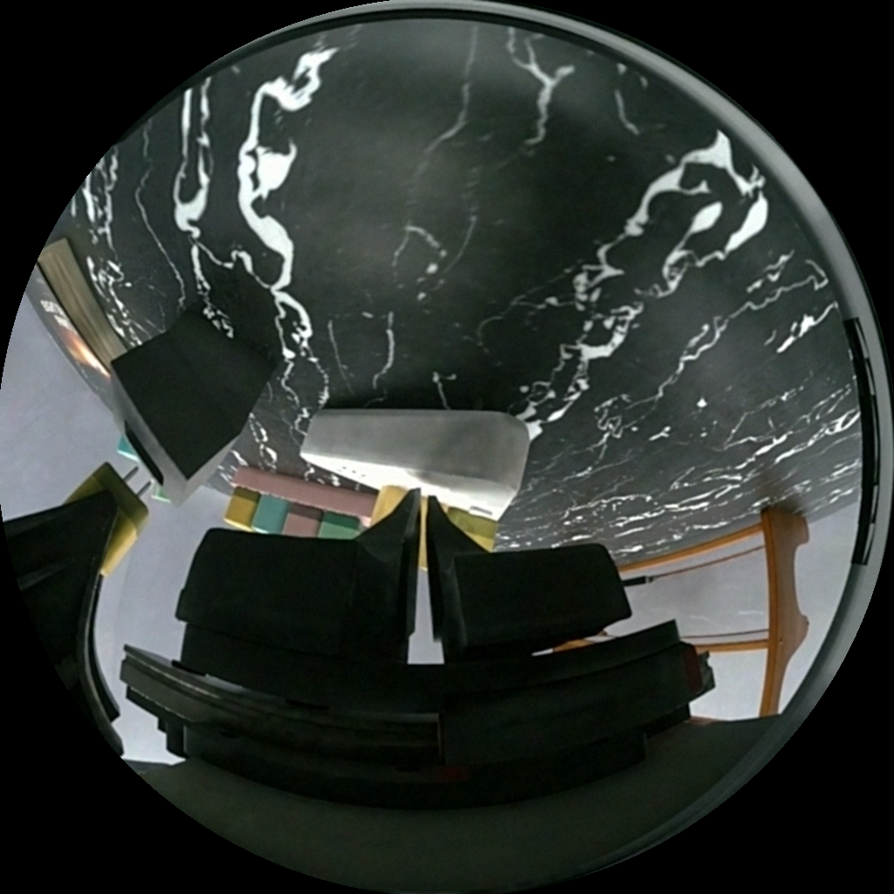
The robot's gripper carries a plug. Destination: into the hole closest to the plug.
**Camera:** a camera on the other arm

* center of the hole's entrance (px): (142,454)
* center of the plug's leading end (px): (144,475)
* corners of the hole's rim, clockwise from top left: (123,415), (164,475), (162,488), (124,435)
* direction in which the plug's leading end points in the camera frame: [0.10, -0.54, 0.83]
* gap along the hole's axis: 4 mm
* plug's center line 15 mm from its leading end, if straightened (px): (127,491)
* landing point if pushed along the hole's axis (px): (149,470)
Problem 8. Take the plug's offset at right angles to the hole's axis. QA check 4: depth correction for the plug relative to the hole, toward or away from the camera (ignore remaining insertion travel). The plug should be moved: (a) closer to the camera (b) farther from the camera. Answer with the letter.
a
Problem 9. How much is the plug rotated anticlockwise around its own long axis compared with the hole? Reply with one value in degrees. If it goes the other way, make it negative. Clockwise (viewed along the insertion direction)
6
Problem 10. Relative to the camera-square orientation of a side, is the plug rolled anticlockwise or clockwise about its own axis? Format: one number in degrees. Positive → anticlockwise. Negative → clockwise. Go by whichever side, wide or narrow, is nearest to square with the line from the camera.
19
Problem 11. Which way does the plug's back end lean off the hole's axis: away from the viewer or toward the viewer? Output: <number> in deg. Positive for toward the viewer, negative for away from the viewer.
10
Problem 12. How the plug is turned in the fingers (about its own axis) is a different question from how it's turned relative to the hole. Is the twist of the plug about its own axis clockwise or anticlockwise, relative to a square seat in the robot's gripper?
anticlockwise
